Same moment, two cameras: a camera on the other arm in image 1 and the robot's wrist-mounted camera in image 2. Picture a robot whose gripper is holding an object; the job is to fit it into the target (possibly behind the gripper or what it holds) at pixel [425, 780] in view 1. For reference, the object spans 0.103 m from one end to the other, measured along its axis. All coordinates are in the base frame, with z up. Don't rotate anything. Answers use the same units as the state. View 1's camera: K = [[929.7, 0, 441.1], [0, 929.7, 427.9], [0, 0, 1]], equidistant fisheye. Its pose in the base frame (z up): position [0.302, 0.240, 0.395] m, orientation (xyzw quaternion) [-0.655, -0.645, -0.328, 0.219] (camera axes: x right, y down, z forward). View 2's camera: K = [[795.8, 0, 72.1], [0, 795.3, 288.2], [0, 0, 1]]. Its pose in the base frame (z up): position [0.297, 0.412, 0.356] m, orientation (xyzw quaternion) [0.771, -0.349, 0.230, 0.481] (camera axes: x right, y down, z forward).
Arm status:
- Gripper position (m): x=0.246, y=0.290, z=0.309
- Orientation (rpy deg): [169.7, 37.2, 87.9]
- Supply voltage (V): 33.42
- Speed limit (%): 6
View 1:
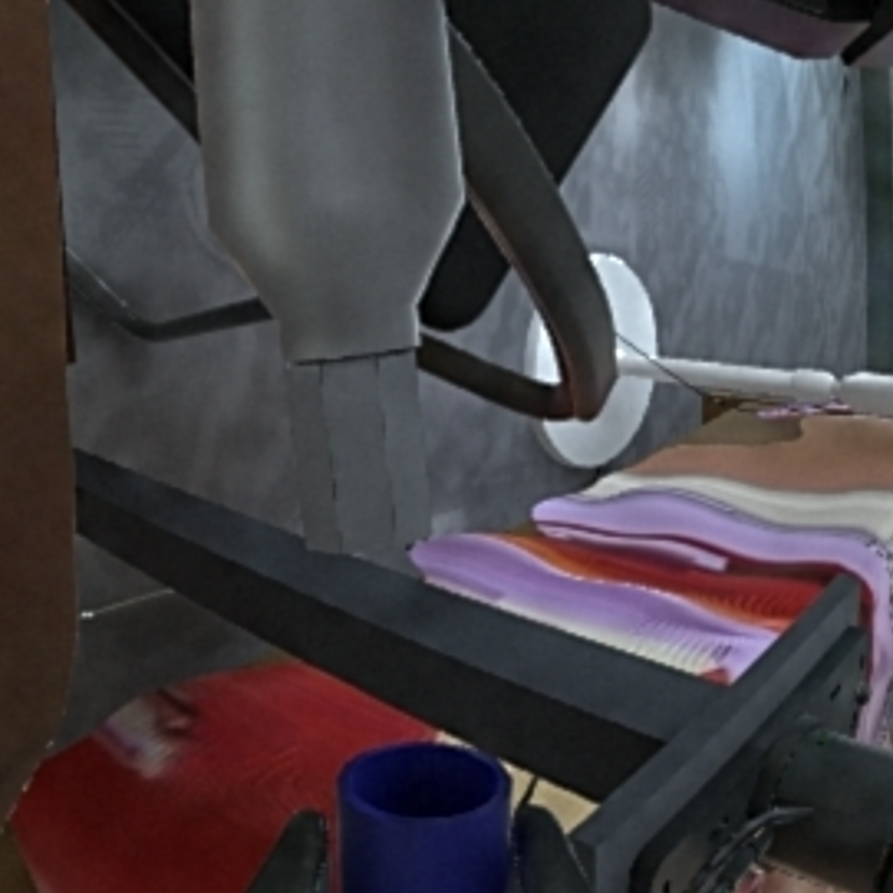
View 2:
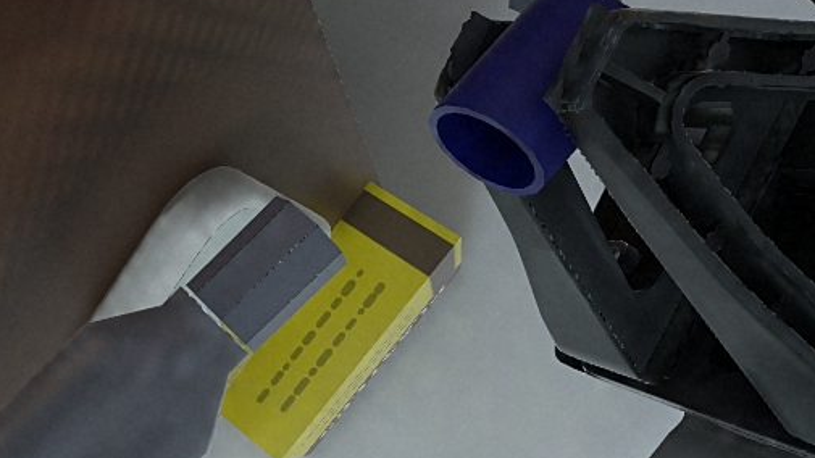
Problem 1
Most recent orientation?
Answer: [169.7, 37.2, 87.9]

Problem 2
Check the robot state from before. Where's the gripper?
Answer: x=0.246, y=0.290, z=0.309
